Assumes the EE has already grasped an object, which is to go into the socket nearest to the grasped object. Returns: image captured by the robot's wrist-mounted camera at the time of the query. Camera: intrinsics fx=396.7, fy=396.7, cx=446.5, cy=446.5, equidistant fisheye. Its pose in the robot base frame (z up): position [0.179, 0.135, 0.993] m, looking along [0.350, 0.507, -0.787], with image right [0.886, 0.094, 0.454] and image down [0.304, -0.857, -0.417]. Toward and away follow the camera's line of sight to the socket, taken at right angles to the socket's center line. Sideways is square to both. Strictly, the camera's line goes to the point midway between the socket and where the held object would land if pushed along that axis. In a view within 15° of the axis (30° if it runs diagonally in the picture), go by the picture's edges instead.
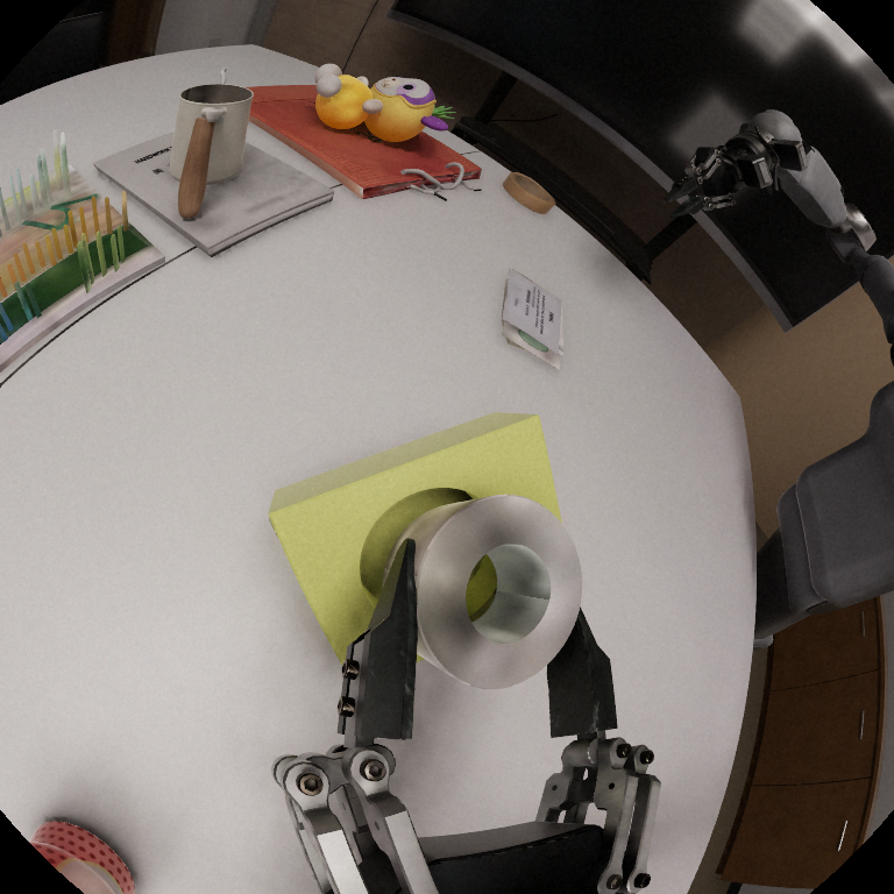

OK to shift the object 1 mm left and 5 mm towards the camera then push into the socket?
Not yet. Tilt the object's back end 16° left and 10° away from the camera, pivoting on its leading end. Then make that move, and guide it straight in.
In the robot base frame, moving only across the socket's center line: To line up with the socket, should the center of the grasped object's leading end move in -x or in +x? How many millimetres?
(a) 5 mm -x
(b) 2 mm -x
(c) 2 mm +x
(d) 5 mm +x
a
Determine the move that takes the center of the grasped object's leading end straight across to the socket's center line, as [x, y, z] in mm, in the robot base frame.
[-5.1, 1.4, 1.0]
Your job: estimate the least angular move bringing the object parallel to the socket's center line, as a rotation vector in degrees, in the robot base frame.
[19, 0, 0]
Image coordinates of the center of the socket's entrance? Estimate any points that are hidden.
[437, 563]
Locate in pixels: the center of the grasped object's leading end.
[461, 584]
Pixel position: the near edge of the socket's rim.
[387, 508]
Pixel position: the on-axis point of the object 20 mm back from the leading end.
[489, 590]
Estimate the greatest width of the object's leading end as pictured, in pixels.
161
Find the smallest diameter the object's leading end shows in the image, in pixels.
144
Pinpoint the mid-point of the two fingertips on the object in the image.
[490, 560]
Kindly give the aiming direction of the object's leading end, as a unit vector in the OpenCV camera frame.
[-0.44, 0.21, 0.88]
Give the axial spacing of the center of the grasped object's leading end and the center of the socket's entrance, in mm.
15
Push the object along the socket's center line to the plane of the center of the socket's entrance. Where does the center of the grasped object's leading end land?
[447, 569]
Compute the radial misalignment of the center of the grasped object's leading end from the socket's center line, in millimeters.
5
